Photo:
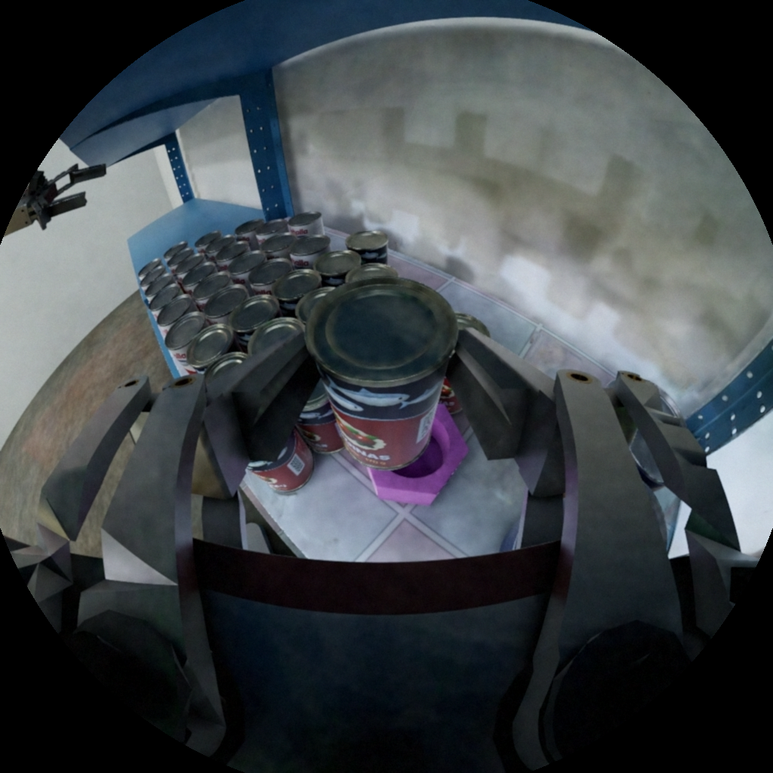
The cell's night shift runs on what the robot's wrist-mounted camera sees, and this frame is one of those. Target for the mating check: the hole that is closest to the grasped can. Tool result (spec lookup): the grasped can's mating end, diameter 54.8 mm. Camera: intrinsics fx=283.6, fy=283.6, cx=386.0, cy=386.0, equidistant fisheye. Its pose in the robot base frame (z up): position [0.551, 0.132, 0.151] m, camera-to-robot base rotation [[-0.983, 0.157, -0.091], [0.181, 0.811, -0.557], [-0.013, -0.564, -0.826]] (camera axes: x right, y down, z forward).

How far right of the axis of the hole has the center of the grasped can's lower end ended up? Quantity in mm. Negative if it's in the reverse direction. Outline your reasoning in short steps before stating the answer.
Lower end at (386, 427), hole at (413, 442)
Gap along the axis ≈ 49.1 mm
Pushed straight in, it lands at (386, 455)
Its miss has a component of 25.2 px left
Scale that way ≈ 1.3 px/mm
Offset = 25.2 / 1.3 = 19.4 mm
Final answer: -19.4
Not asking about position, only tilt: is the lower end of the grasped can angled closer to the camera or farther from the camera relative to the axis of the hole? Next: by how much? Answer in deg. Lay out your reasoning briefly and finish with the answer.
If it were straight, the grasped can would be seen about 26° from end-on
It's seen about 25° from end-on
Its top leans 26 - 25 = 1° closer to the camera, so its lower end points farther from the camera
Final answer: Farther, 1°
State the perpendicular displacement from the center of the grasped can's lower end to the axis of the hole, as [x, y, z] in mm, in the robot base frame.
[-22.0, -6.7, 0.0]
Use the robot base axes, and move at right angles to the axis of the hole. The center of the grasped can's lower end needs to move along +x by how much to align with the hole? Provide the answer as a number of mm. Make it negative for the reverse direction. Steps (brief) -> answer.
Move right ≈ 19.3 mm, along [-0.96, 0.28, 0.00]
Move farther from the camera ≈ 12.5 mm, along [-0.28, -0.96, 0.00]
x: 19.3 × -0.96 + 12.5 × -0.28 = -22.0 mm
Final answer: -22.0
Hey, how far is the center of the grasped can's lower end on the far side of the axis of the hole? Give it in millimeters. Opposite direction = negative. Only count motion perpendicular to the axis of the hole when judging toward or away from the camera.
-12.5
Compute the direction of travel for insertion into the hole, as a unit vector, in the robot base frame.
[0.00, 0.00, -1.00]
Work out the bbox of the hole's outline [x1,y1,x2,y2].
[376, 410, 449, 478]
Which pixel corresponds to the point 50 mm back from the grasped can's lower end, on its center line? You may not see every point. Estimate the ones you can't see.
(383, 380)
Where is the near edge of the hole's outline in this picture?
(411, 478)
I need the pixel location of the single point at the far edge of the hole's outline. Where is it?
(415, 410)
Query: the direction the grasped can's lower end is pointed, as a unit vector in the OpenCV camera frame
[0.02, 0.56, 0.83]
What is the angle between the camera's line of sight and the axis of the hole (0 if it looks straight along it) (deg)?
23°
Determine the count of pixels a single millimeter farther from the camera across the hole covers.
1.2
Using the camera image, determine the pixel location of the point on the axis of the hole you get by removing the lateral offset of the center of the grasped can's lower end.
(418, 412)
